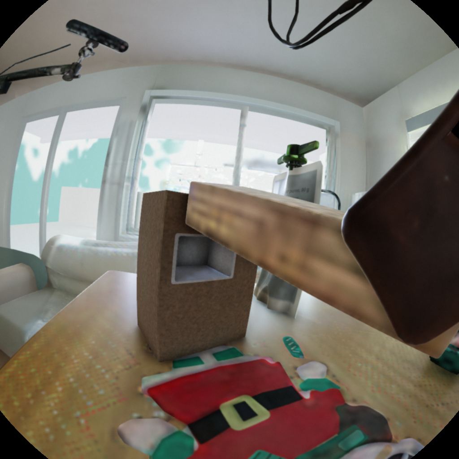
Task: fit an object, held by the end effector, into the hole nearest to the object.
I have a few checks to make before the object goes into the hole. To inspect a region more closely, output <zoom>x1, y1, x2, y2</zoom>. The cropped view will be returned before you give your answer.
<zoom>80, 90, 320, 330</zoom>
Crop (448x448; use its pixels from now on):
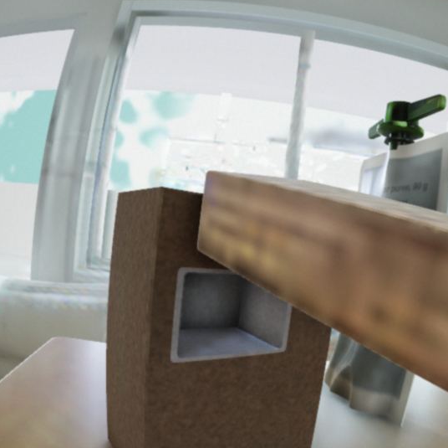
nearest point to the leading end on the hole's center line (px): (247,319)

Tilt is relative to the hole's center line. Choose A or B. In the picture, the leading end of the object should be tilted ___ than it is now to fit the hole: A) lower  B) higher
A

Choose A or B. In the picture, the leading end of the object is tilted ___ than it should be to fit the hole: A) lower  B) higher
B
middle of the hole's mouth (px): (238,315)

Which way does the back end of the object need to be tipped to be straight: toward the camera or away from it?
The back end needs to be tipped toward the camera.

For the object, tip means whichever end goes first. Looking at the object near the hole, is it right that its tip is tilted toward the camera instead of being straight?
Yes

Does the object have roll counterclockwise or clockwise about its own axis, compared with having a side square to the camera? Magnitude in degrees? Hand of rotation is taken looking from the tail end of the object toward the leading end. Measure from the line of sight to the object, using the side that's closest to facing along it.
counterclockwise, 13.9°
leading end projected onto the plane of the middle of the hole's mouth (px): (245,211)
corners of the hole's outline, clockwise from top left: (184,271), (291,276), (282,348), (176,358)

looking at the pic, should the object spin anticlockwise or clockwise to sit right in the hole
clockwise

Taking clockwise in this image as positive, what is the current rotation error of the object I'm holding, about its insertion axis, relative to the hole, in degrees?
-6.4°
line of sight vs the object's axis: 37.9°

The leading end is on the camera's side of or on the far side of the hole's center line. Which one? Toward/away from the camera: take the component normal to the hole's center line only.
camera's side
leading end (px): (254,211)
